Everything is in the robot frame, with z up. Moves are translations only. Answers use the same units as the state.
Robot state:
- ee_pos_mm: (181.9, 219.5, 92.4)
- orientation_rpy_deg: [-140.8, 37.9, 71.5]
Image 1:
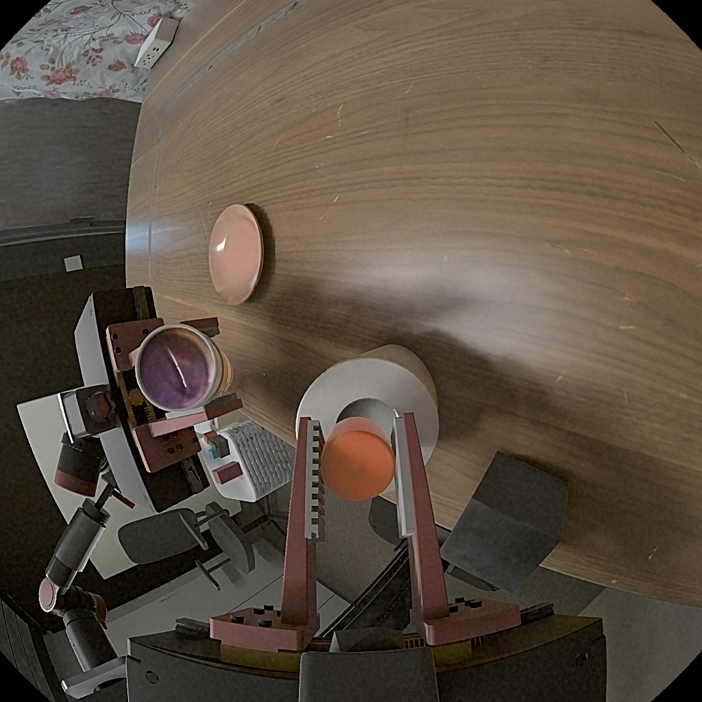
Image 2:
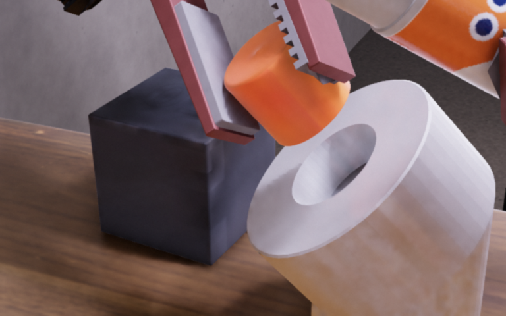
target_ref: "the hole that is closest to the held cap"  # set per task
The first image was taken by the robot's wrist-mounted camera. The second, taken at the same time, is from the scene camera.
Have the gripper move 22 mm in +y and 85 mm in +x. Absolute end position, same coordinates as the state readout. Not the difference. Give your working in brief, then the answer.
Now at (181.9, 219.5, 92.4)
Move by (85.0, 22.0, 0.0)
x: 181.9 + 85.0 = 266.9
y: 219.5 + 22.0 = 241.5
z: 92.4 + 0.0 = 92.4
=> (266.9, 241.5, 92.4)
